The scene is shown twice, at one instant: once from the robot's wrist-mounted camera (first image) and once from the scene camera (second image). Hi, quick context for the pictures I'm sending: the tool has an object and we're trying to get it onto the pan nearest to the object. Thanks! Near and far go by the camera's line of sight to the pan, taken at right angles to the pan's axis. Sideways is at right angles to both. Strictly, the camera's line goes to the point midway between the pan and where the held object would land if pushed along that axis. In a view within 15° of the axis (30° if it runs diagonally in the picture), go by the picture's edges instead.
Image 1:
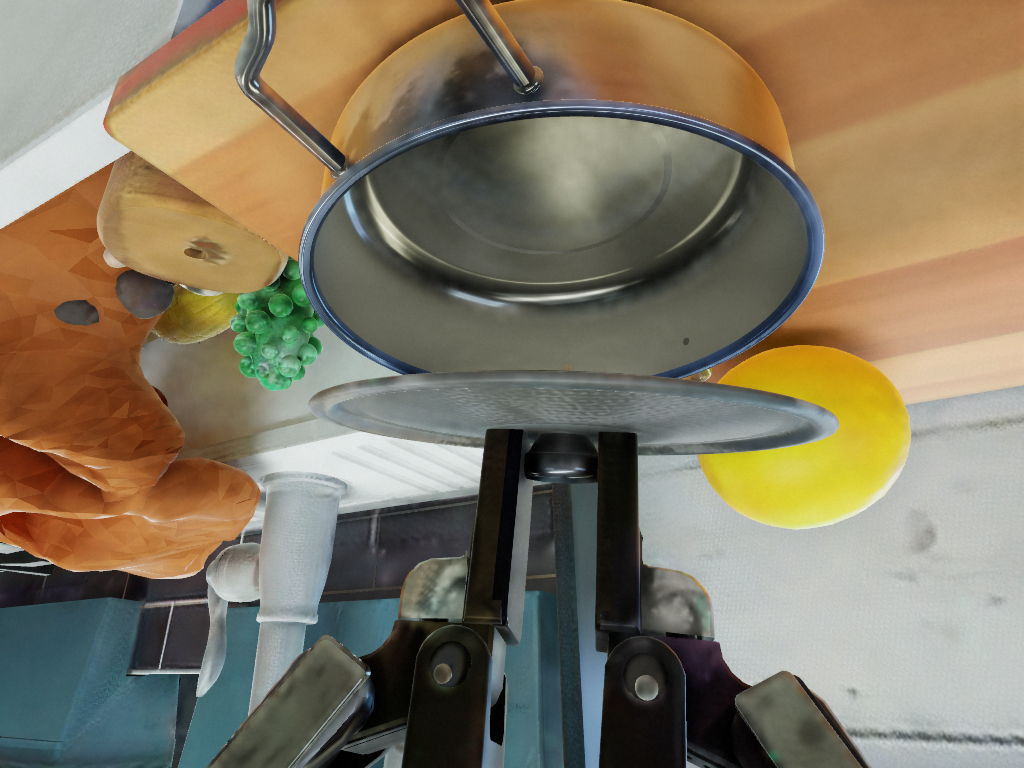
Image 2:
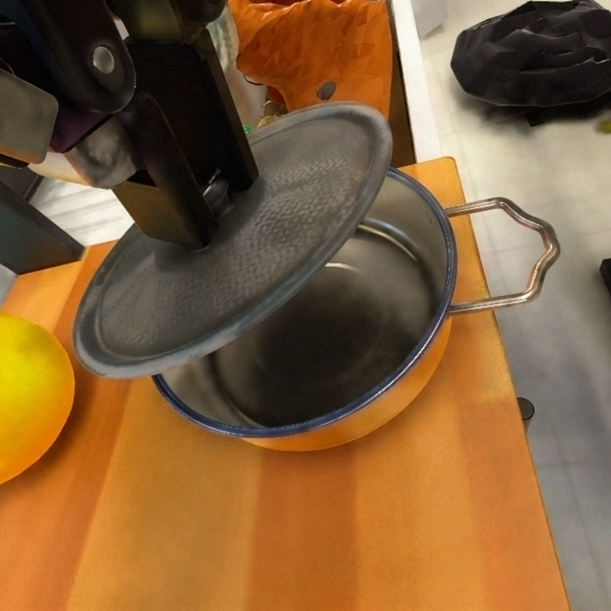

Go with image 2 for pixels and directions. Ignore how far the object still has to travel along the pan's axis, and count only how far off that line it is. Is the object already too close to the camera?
No
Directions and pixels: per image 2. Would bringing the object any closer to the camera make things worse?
No
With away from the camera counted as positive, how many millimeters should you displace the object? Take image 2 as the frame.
-8.1 mm
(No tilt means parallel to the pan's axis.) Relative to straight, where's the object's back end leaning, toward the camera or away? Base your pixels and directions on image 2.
It's leaning away from the camera.
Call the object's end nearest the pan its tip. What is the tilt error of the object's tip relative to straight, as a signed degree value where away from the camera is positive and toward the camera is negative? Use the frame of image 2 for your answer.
-13°
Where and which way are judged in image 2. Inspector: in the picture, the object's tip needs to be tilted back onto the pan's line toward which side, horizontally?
Left
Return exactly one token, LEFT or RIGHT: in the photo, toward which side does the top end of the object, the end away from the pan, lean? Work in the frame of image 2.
LEFT
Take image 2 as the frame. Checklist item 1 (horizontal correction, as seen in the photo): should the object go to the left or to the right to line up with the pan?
Right
